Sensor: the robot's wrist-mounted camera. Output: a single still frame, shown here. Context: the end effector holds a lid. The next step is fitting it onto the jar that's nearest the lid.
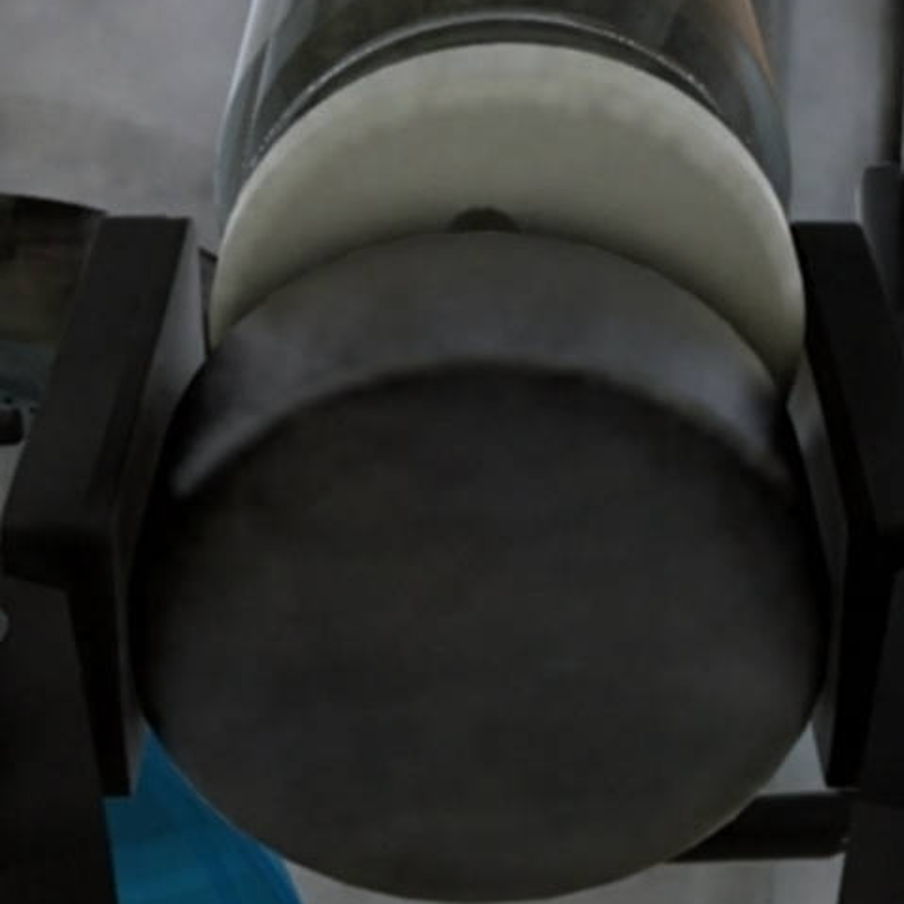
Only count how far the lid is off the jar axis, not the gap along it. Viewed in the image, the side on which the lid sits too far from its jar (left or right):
Left

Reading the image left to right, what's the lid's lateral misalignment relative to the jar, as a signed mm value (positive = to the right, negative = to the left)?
-2.0 mm

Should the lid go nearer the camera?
Yes
